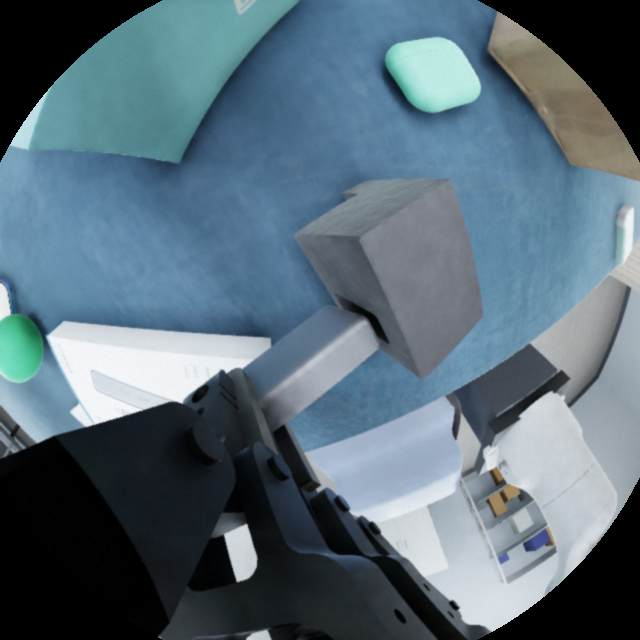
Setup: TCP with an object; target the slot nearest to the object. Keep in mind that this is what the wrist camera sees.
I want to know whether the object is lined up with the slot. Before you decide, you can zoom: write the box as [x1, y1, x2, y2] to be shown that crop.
[240, 240, 450, 450]
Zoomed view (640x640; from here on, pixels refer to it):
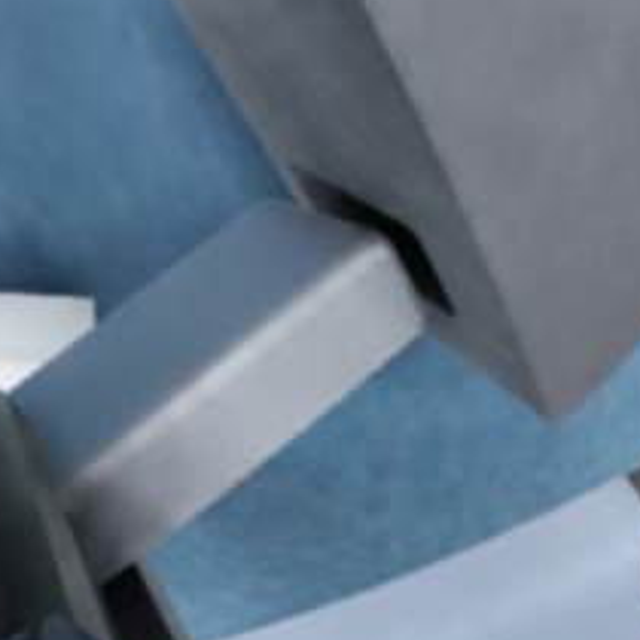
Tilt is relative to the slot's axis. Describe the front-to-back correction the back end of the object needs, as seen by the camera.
Leaning away from the camera
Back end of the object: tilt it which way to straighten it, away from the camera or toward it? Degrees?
Away from the camera, 5°
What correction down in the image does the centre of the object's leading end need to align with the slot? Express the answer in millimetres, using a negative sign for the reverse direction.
-0.1
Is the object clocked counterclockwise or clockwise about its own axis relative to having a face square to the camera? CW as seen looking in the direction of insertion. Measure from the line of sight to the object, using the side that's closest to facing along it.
clockwise
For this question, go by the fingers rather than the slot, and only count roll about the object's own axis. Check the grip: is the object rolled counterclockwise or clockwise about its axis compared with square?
counterclockwise
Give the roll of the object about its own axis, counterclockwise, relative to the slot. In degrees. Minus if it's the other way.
7
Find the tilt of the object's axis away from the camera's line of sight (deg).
73 degrees
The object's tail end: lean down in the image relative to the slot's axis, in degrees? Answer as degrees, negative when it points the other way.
0
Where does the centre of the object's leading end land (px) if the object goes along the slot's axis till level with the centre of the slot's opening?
[365, 233]
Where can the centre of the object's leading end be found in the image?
[346, 248]
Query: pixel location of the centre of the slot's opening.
[364, 232]
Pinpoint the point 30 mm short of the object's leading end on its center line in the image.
[131, 416]
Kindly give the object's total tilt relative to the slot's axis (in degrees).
5 degrees
